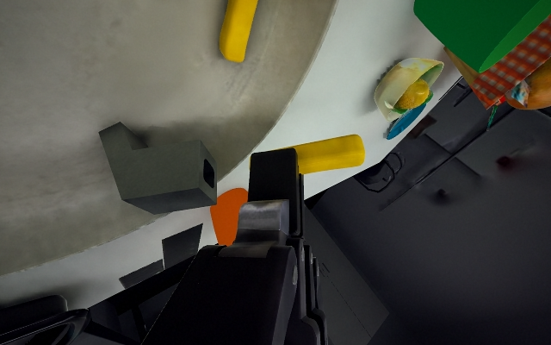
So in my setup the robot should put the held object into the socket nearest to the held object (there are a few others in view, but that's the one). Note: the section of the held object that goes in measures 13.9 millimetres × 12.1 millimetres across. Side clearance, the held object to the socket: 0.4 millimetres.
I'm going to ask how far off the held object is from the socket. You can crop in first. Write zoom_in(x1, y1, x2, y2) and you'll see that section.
zoom_in(140, 50, 370, 280)
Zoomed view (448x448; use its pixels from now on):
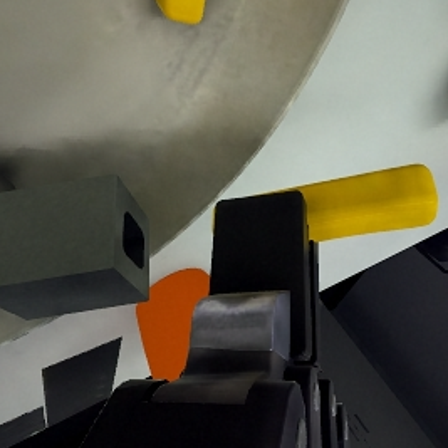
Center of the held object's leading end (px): (216, 230)
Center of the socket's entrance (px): (134, 241)
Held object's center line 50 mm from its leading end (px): (417, 196)
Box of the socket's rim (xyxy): [122, 211, 144, 269]
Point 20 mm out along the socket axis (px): (209, 229)
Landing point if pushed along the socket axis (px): (134, 243)
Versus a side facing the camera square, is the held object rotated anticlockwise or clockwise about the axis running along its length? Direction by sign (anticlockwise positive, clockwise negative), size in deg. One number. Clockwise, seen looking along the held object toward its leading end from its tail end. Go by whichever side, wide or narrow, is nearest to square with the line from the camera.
-30
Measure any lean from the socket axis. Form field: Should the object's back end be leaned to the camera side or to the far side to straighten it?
The back end should be leaned 12° to the far side.
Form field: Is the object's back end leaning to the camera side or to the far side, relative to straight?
The back end leans 12° to the camera side.
